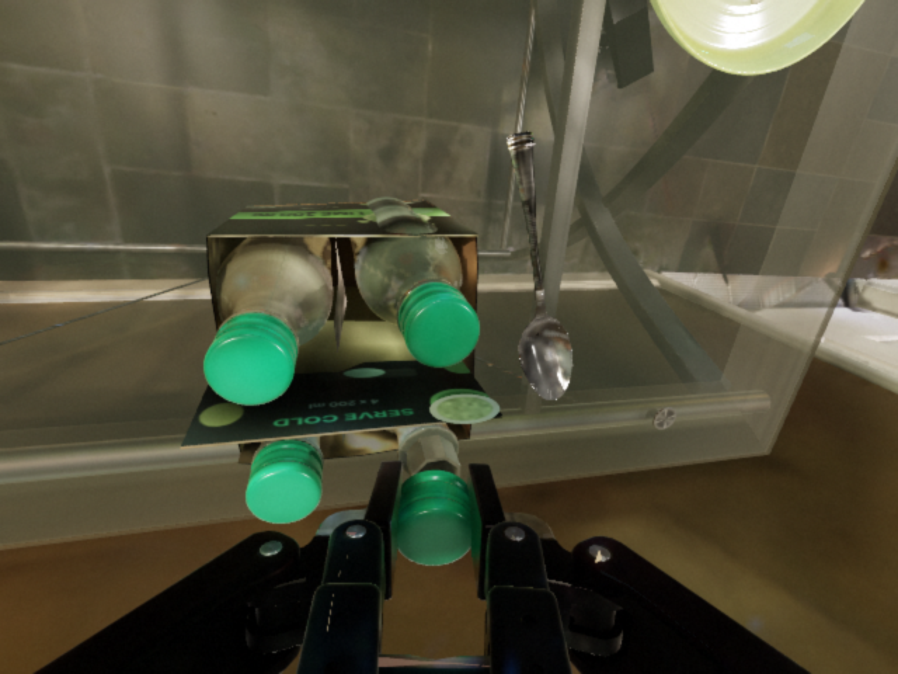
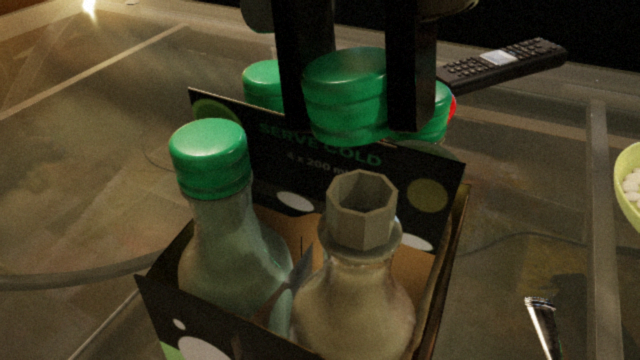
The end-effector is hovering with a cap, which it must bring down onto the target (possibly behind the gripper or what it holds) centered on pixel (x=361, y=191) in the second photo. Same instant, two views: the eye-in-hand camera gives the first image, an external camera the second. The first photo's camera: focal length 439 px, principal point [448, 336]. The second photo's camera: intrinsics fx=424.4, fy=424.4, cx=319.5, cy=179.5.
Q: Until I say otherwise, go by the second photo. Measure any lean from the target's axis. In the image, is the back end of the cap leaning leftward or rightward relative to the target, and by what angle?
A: Leftward, 12°
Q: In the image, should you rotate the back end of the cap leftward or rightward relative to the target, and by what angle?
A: Rightward, 12°
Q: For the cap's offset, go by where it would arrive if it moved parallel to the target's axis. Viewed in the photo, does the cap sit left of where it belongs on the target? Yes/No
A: Yes
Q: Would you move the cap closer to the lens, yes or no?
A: Yes
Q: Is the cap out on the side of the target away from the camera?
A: Yes
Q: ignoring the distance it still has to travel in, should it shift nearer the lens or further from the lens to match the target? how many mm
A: nearer the lens, 8.5 mm
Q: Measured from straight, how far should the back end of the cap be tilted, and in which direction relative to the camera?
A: 3°, toward the camera
